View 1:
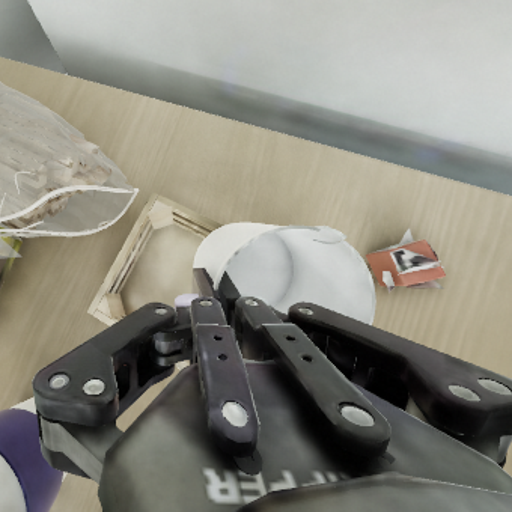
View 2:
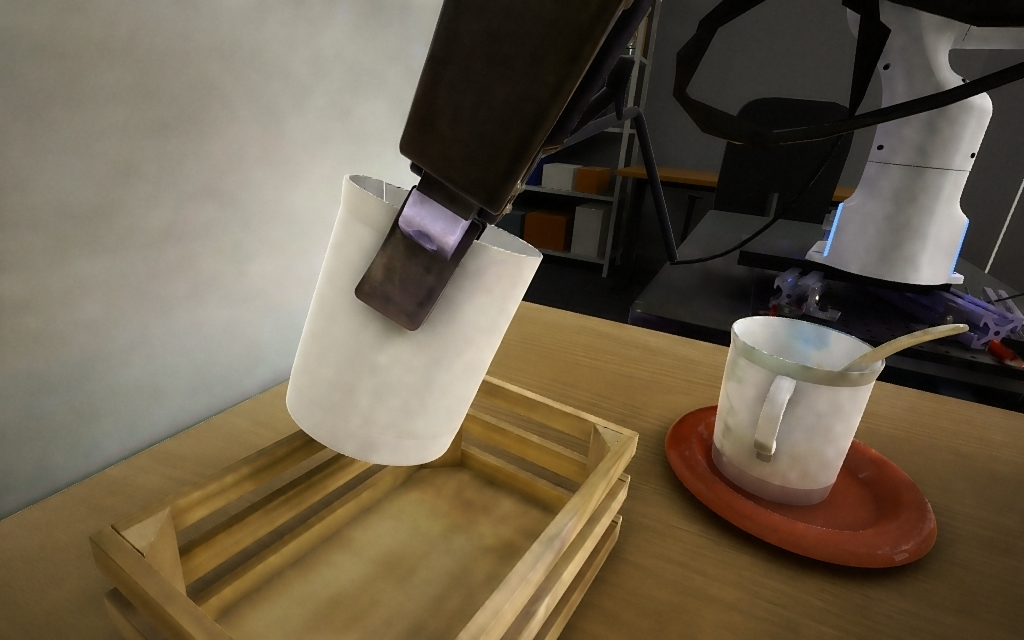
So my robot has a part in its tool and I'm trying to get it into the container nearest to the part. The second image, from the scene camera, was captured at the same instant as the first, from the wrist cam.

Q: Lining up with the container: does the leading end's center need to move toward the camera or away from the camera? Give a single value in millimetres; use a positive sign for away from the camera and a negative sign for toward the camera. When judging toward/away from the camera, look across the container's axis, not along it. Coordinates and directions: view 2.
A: -24
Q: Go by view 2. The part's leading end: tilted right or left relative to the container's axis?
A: left
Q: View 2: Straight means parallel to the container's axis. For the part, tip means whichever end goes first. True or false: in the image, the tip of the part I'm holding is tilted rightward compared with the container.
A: False
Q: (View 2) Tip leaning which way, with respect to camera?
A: Toward the camera.
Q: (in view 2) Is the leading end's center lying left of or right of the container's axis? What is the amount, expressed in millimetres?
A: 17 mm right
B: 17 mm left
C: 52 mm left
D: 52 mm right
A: B
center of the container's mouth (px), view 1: (211,300)
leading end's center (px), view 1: (238,267)
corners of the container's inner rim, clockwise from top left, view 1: (155,199), (341,290), (278,421), (94,309)
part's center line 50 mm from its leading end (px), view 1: (265,286)
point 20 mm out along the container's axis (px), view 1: (214,300)
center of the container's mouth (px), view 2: (419,474)
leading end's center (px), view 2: (372,414)
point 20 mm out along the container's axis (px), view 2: (421,426)
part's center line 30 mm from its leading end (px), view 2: (398,346)
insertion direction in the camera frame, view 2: [-0.08, 0.93, 0.35]
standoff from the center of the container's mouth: 11 mm
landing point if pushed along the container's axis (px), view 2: (373,438)
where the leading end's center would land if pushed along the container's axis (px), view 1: (235,269)
